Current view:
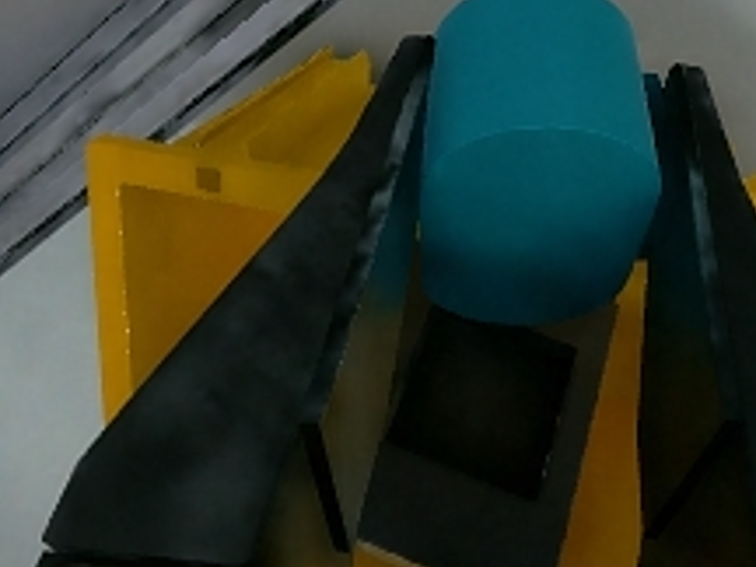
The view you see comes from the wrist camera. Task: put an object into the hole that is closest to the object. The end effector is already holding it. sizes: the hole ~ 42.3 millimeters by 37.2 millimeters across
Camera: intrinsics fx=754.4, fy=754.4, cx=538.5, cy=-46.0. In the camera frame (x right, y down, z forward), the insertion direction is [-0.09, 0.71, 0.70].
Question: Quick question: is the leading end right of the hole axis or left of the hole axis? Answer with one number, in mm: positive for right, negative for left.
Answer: 3.5
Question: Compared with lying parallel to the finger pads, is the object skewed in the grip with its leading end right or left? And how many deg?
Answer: 1 degree left
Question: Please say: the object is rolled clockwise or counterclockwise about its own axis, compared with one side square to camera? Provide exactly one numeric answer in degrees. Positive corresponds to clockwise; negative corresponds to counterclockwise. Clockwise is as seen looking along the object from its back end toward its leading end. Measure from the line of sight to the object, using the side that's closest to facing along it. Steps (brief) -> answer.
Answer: Across its leading end, its midline runs from (480, 248) to (550, 250)
Square to the camera, that would run from (480, 243) to (550, 255)
So it's rolled about 10° counterclockwise
Final answer: -10
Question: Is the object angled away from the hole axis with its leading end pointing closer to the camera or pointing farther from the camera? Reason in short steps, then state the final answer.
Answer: Leading end at (515, 249)
50 mm back along its center line: (540, 101)
If it were straight, that would be at (535, 119)
The difference has a component of 19.2 px farther from the camera
At about 4.99 px/mm, that's 19.2 / 4.99 = 3.8 mm
Its back end leans asin(3.8 / 50) = 4° that way, so its leading end points closer to the camera
Final answer: closer
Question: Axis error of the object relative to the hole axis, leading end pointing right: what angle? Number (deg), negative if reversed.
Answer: -1
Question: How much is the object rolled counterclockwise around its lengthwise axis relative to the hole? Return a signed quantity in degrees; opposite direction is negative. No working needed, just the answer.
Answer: 19
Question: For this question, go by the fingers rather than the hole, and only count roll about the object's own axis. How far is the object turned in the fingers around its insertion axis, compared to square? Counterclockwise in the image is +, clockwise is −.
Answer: 6°
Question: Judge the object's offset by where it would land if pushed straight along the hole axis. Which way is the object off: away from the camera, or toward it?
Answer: away
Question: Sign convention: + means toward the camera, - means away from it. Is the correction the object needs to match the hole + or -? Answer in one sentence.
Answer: The correction is +.
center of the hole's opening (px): (482, 390)
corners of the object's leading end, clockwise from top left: (481, 183), (547, 184), (554, 325), (478, 325)
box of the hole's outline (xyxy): [376, 295, 577, 503]
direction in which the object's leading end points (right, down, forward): [-0.10, 0.76, 0.64]
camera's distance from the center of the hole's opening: 23.1 cm
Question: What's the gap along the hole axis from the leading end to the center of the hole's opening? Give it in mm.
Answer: Can't tell exactly from this far: roughly 52 to 76 mm. A closer look would help.
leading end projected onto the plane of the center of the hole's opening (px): (500, 351)
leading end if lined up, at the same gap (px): (492, 294)
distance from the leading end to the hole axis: 10.6 mm
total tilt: 4 degrees
